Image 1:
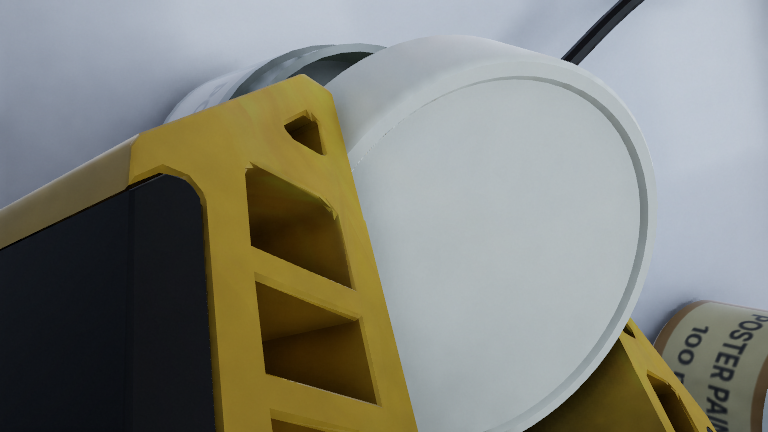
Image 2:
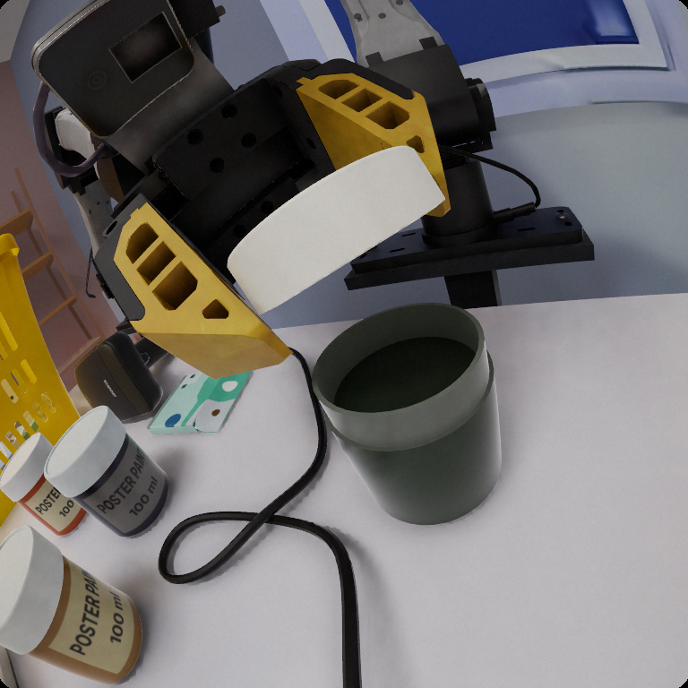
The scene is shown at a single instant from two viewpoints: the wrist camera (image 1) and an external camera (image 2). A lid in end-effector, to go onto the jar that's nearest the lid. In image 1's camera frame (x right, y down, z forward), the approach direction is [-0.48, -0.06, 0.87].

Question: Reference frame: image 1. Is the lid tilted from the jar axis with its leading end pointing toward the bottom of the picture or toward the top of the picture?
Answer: Up

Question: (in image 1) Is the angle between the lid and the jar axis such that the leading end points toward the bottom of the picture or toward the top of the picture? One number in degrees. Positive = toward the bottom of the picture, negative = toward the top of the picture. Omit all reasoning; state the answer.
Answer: -17

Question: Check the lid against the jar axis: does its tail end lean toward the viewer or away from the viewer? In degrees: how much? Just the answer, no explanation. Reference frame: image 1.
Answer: 0°

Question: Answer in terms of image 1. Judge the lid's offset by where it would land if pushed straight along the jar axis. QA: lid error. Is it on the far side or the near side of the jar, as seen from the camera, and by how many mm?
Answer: Near side, 2.9 mm

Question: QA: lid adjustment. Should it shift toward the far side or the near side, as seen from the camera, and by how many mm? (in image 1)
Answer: Far side, 2.9 mm
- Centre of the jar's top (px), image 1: [367, 186]
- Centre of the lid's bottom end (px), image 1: [432, 232]
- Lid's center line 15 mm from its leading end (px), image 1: [491, 277]
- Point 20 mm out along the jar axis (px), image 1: [429, 189]
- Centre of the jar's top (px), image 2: [394, 349]
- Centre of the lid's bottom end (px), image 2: [351, 254]
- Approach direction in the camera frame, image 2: [0.36, 0.79, 0.49]
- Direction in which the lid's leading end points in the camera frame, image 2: [0.54, 0.81, 0.25]
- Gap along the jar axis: 26.6 mm
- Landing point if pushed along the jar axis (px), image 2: [384, 339]
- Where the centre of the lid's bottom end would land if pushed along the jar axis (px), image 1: [348, 220]
